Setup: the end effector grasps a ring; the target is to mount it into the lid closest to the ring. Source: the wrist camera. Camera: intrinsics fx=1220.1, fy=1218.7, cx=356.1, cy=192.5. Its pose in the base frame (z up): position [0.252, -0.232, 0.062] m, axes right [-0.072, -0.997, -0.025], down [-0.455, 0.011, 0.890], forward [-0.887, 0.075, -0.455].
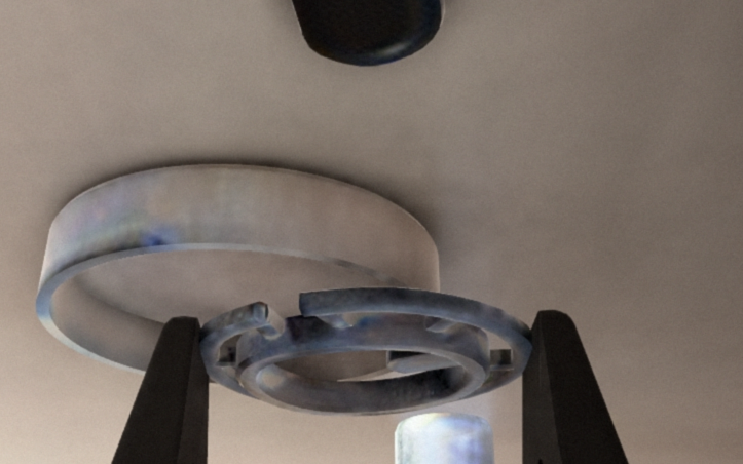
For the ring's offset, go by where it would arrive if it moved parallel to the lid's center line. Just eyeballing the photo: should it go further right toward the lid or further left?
It should go further left.
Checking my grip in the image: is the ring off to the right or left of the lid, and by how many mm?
Right, 13.8 mm
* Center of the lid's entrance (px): (240, 326)
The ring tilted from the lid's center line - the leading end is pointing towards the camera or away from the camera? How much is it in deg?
Towards, 1°
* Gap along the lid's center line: 0.34 cm
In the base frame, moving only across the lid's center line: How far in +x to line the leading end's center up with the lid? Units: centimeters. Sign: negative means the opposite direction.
-0.29
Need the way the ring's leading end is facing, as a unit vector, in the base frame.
[0.02, 0.02, -1.00]
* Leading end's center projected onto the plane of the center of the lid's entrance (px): (359, 317)
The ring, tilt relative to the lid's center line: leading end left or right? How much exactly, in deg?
Left, 1°
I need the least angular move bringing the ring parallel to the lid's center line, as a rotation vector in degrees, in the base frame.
[-1, 1, 0]
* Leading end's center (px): (358, 345)
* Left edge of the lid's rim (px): (50, 318)
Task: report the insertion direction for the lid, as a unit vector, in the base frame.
[0.00, 0.00, -1.00]
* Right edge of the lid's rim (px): (428, 335)
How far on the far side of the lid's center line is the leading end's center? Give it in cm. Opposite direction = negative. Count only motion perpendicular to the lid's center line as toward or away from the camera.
-0.47
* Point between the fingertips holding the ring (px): (365, 329)
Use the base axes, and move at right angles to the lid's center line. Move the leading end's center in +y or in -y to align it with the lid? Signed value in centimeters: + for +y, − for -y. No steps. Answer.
1.43
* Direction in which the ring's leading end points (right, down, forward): [0.00, -0.90, 0.43]
